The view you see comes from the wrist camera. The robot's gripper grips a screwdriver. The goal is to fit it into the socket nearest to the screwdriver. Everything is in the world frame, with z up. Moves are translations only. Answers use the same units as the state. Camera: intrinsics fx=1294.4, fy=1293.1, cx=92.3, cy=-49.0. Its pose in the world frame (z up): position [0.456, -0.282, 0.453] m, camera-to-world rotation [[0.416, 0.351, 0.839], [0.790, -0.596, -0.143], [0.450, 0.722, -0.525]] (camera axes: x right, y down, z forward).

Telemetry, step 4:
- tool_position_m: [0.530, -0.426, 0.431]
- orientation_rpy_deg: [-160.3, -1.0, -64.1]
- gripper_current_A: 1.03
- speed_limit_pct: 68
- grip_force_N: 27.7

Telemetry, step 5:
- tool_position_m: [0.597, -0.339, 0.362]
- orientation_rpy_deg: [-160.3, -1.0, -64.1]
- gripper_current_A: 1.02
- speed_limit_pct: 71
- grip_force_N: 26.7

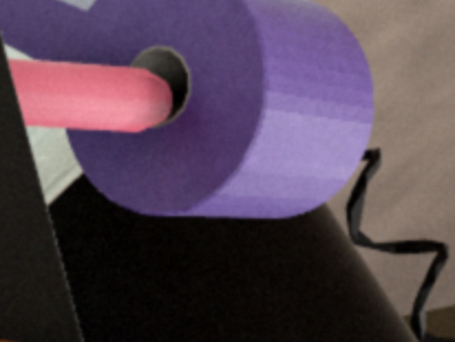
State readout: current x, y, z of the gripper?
[0.597, -0.339, 0.362]

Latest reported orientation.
[-160.3, -1.0, -64.1]

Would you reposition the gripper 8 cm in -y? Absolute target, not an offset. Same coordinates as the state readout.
[0.597, -0.419, 0.362]

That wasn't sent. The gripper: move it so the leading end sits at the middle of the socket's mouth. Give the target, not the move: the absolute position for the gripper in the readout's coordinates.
[0.600, -0.338, 0.359]

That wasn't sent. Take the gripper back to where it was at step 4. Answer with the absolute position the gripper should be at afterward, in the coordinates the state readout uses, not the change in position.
[0.530, -0.426, 0.431]
